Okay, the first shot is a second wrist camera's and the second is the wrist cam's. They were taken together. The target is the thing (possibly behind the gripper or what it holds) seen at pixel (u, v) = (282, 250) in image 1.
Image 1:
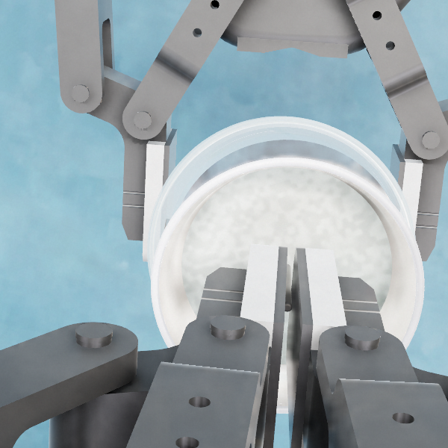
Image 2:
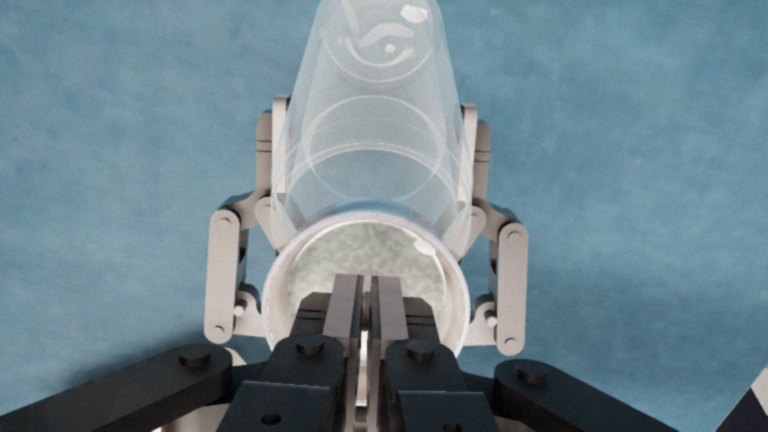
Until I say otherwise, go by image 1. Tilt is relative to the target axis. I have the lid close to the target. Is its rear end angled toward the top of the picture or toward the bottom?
Bottom

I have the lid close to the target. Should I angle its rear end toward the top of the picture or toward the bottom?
Top

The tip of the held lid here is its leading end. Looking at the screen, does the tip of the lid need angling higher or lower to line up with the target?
Lower
